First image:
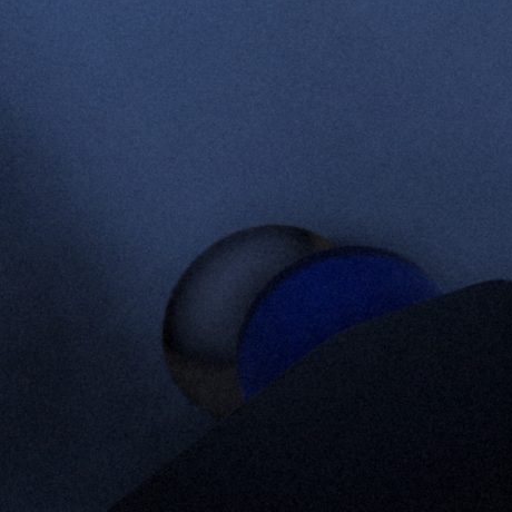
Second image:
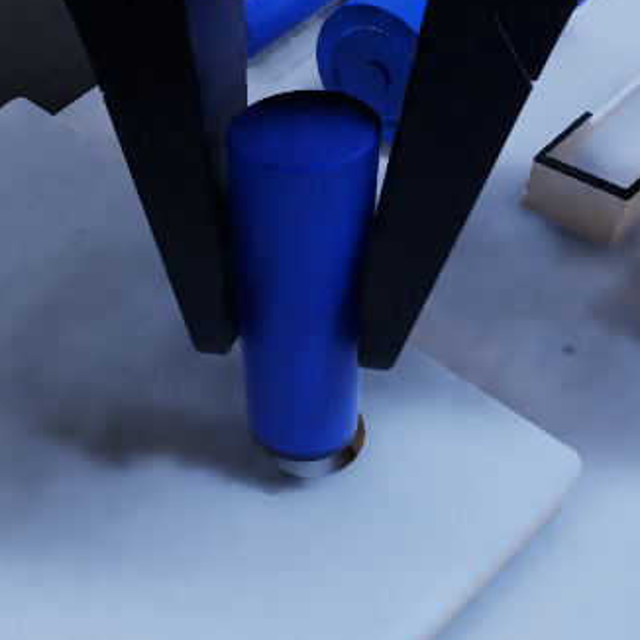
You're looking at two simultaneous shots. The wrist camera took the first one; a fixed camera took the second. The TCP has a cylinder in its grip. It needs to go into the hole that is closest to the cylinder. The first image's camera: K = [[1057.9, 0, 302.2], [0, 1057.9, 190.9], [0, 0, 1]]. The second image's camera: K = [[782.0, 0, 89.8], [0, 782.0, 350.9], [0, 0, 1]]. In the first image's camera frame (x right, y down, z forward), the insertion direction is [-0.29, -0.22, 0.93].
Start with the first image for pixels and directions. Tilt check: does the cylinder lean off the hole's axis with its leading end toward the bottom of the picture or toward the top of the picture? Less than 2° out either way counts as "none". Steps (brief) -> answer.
Leading end at x=345, y=347
10 mm back along its center line: x=378, y=415
If it were straight, that would be at x=397, y=403
The difference has a component of 10.4 px toward the bottom of the picture
At about 14.49 px/mm, that's 10.4 / 14.49 = 0.7 mm
Its rear end leans asin(0.7 / 10) = 4° that way, so its leading end points toward the top of the picture
Final answer: up

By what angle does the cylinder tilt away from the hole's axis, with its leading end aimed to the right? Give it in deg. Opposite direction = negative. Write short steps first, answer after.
Leading end at x=345, y=347
10 mm back along its center line: x=378, y=415
If it were straight, that would be at x=397, y=403
The difference has a component of 18.4 px to the left
At about 14.72 px/mm, that's 18.4 / 14.72 = 1.2 mm
Its rear end leans asin(1.2 / 10) = 7° that way, so its leading end points to the right
Final answer: 7

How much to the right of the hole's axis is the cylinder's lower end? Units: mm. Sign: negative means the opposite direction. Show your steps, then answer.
Leading end at x=345, y=347, hole at x=268, y=328
Gap along the axis ≈ 8.7 mm
Pushed straight in, it lands at x=309, y=309
Its miss has a component of 41.1 px to the right
Scale that way ≈ 12.04 px/mm
Offset = 41.1 / 12.04 = 3.4 mm
Final answer: 3.4

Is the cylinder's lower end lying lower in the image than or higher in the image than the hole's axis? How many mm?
higher, 1.3 mm

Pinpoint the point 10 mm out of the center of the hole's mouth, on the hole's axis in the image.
x=306, y=376

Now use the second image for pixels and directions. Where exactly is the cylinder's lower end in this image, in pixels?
x=300, y=420

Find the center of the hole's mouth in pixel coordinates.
x=309, y=429

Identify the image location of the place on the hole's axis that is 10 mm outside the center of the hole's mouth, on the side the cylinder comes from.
x=308, y=396

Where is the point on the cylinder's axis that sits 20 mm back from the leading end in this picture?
x=301, y=326

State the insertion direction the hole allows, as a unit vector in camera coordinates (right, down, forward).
[0.23, 0.58, 0.78]

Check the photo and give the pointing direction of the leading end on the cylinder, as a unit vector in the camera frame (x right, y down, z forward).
[0.19, 0.69, 0.70]

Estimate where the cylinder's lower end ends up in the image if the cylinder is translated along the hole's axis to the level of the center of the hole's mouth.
x=301, y=448

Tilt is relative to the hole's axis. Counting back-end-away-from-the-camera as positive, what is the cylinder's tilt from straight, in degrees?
8 degrees
